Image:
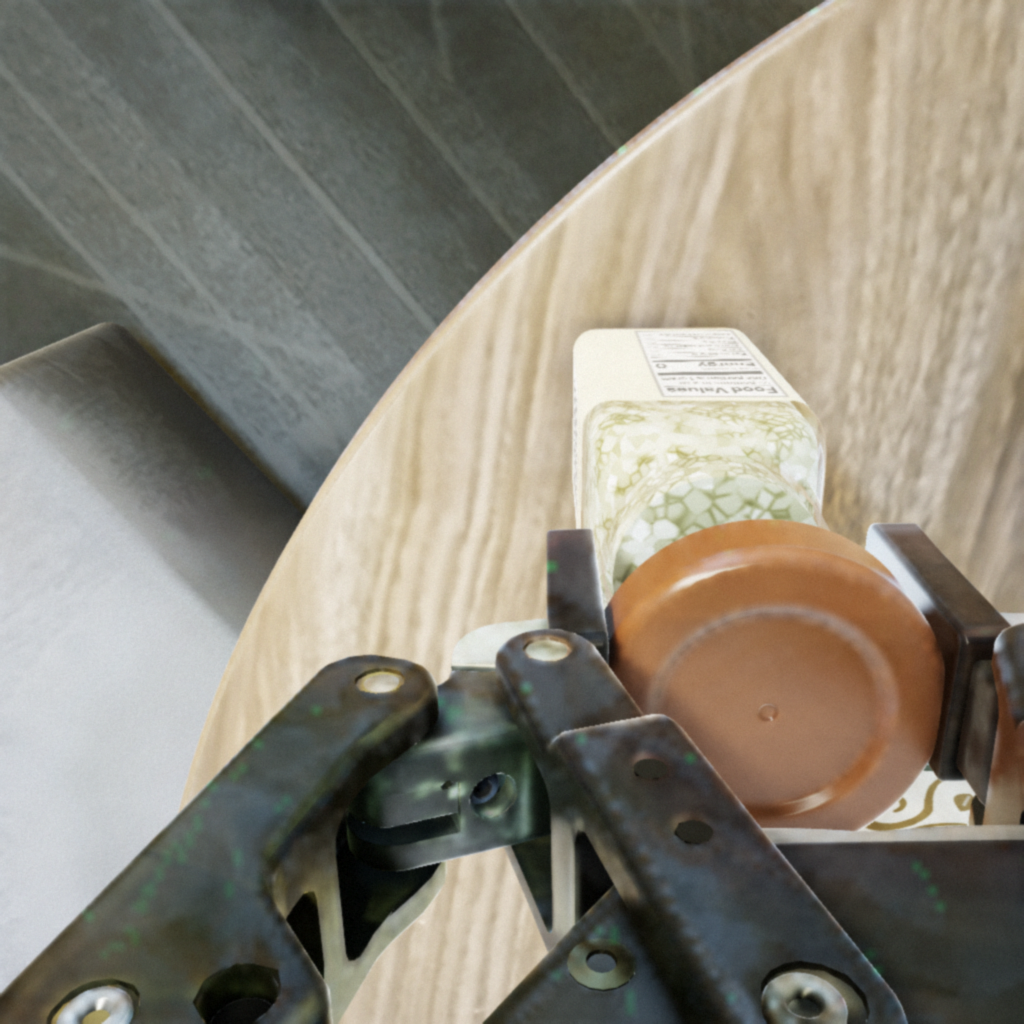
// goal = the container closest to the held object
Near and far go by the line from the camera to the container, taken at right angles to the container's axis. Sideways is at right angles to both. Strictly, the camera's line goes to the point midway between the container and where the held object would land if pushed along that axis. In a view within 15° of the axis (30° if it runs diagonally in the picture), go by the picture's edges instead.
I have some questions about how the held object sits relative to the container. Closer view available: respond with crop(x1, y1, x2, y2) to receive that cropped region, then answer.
crop(450, 330, 1010, 890)
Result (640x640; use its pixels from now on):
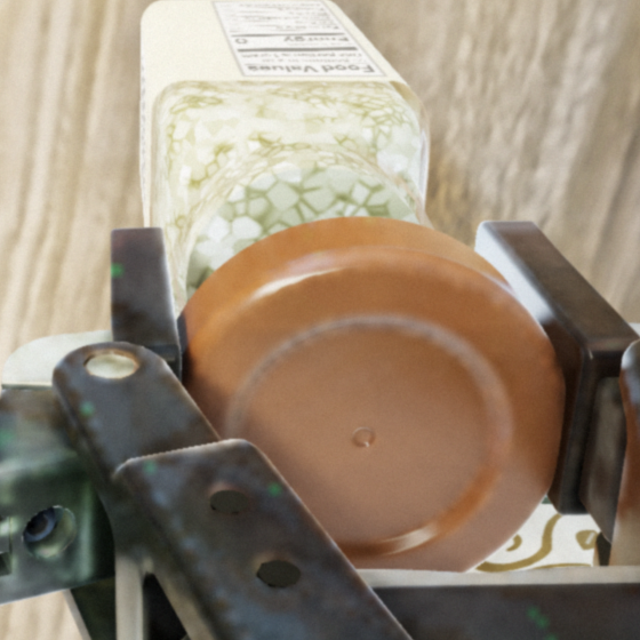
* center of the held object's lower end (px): (346, 390)
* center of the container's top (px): (309, 286)
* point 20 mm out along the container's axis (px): (334, 353)
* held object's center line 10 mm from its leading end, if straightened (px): (363, 434)
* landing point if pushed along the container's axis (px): (312, 300)

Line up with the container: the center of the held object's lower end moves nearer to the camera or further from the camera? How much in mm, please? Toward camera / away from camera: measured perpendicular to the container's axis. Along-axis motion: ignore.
nearer, 2.2 mm

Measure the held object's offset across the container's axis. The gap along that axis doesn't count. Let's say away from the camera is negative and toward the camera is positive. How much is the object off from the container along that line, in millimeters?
-2.2 mm

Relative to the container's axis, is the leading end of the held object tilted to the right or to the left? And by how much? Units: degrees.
right, 0.2°
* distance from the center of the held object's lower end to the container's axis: 2.2 mm
